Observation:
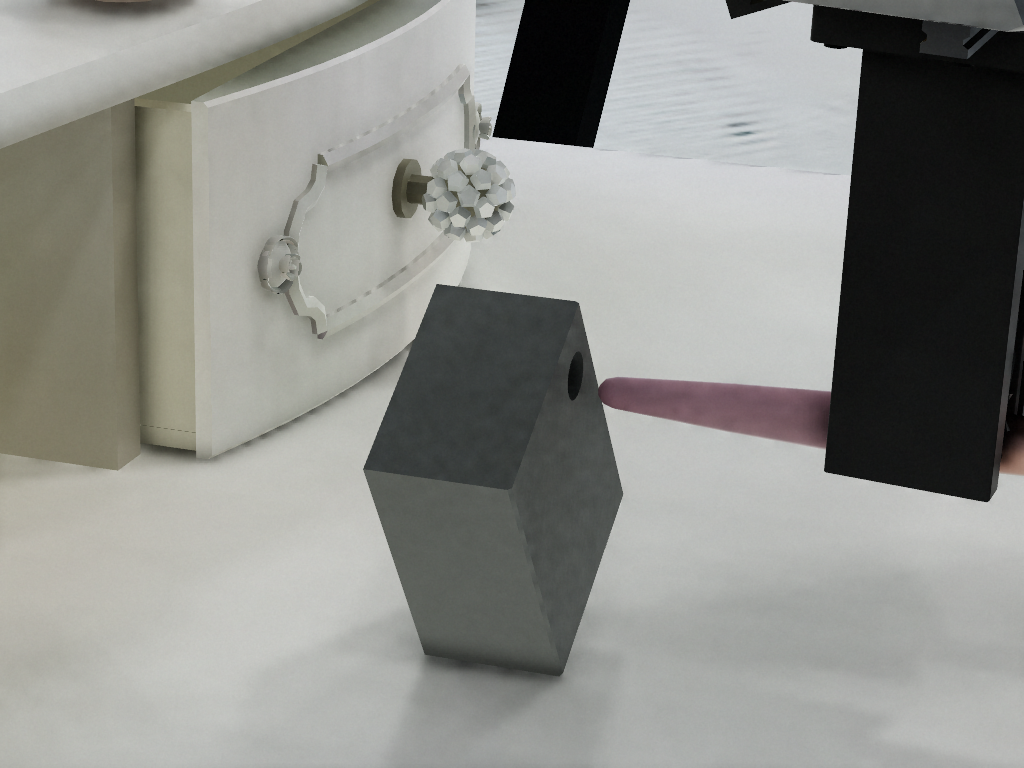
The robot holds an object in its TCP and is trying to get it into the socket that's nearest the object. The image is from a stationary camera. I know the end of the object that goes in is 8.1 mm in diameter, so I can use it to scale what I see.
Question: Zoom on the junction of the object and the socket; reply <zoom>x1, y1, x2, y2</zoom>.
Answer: <zoom>530, 260, 770, 500</zoom>
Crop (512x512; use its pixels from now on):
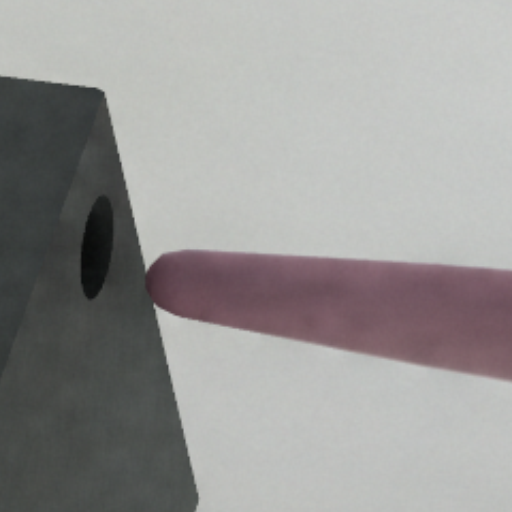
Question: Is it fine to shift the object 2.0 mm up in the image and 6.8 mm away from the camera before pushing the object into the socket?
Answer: No. That move goes the wrong way. Shift the object 2.0 mm up in the image and 6.8 mm toward the camera. Then push it straight in.
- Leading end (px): (149, 278)
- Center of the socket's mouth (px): (97, 247)
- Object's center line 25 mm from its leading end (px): (437, 316)
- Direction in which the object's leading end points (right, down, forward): [-0.94, -0.12, 0.33]
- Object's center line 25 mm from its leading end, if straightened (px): (439, 317)
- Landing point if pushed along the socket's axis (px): (117, 274)
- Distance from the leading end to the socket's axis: 7.1 mm
